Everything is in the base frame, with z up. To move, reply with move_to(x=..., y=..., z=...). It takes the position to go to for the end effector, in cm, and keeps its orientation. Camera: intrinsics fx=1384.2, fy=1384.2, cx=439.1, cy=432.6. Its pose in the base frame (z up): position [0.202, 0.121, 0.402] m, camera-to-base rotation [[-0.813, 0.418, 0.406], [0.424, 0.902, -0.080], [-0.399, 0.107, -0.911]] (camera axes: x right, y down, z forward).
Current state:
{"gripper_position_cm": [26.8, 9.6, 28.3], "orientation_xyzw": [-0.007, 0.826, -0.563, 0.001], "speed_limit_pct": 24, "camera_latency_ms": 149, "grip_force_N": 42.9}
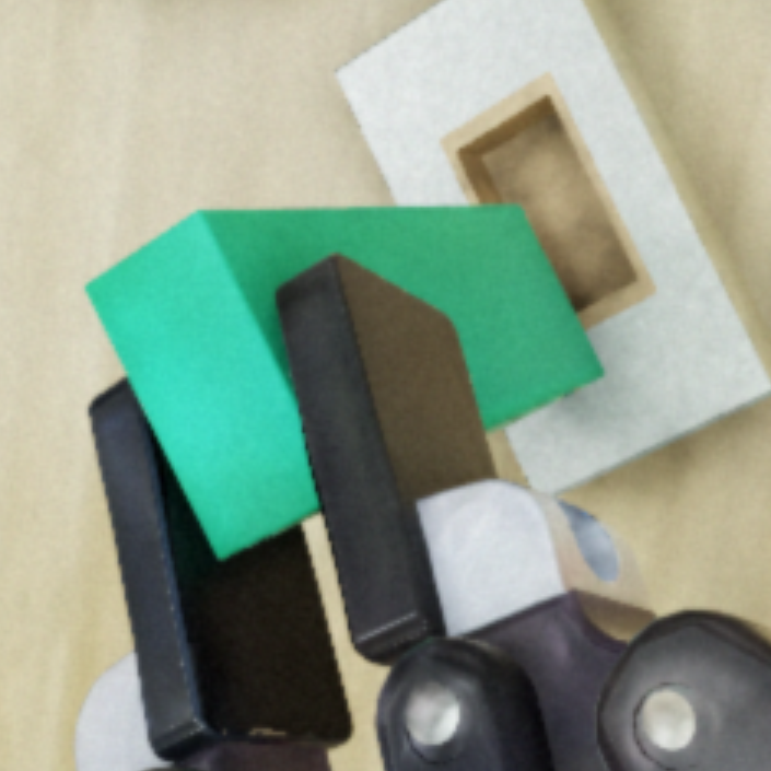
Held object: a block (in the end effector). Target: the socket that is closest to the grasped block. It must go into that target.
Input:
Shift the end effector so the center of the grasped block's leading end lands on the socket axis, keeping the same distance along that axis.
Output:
move_to(x=25.9, y=8.4, z=28.3)
